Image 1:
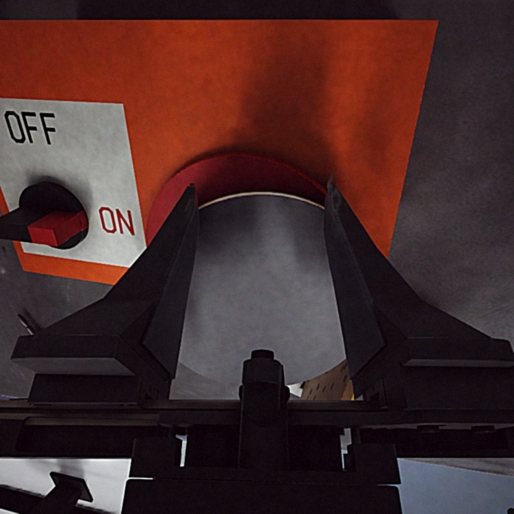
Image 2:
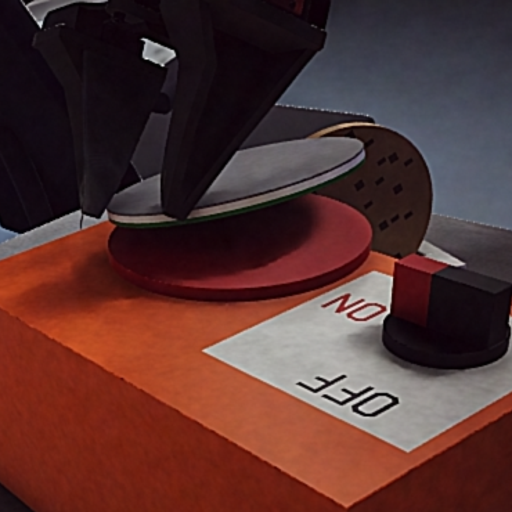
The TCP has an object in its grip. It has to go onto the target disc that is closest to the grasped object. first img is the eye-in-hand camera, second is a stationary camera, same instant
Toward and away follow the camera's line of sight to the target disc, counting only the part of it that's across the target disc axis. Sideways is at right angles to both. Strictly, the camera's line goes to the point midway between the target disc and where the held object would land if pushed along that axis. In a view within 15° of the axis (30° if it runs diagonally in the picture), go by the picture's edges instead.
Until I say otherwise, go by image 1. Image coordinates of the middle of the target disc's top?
[244, 263]
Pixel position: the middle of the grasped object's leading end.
[260, 299]
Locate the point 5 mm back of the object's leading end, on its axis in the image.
[260, 305]
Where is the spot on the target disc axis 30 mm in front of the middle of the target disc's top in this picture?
[227, 296]
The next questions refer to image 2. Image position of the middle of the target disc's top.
[235, 233]
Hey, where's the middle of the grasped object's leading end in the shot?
[231, 187]
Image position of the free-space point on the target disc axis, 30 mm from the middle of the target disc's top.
[235, 166]
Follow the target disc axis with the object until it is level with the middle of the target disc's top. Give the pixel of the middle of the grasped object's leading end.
[232, 220]
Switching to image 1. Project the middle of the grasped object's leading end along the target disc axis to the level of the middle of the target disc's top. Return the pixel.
[267, 282]
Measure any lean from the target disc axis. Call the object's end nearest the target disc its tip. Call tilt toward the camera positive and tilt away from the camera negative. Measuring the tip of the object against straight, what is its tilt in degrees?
-6°
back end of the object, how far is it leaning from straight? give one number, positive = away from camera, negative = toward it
-6°
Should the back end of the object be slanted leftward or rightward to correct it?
It should be slanted leftward.
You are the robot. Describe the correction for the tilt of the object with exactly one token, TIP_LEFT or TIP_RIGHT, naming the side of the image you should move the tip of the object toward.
TIP_RIGHT
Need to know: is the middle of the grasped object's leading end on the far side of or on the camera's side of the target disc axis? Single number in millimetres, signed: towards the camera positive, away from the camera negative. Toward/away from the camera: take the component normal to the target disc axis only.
-5.1
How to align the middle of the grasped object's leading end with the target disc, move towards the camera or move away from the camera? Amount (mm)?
towards, 5.1 mm
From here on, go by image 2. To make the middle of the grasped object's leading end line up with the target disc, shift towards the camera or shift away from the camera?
towards
